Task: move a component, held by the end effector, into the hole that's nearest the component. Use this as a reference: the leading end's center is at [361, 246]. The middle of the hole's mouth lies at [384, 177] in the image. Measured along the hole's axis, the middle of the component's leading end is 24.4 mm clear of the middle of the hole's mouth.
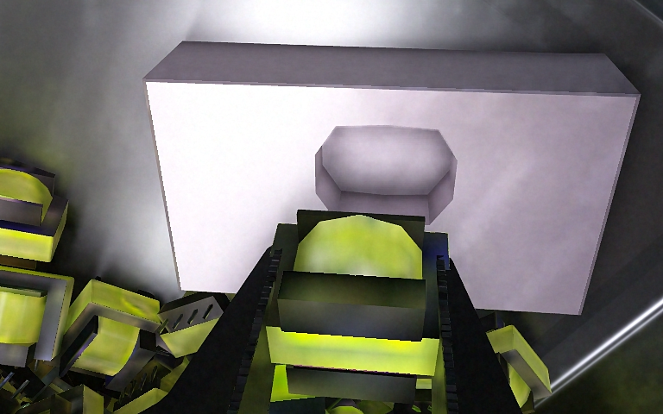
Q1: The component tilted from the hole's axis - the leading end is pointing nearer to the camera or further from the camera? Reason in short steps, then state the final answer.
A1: If it were straight, the component would be seen about 35° from end-on
It's seen about 45° from end-on
Its tail end leans 45 - 35 = 10° further from the camera, so its leading end points nearer to the camera
Final answer: Nearer
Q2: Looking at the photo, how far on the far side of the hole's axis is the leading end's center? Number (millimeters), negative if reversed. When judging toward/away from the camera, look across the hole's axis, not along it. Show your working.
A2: Leading end at [361, 246], hole at [384, 177]
Gap along the axis ≈ 24.4 mm
Pushed straight in, it lands at [369, 169]
Its miss has a component of 7.3 px nearer to the camera
Scale that way ≈ 4.88 px/mm
Offset = 7.3 / 4.88 = 1.5 mm
Final answer: -1.5
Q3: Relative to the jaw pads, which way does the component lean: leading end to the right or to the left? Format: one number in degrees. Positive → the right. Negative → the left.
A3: 1
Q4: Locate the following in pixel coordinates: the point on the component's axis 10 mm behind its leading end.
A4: [356, 298]
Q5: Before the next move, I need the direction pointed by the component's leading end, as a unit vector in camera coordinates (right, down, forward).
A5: [0.11, -0.65, 0.75]
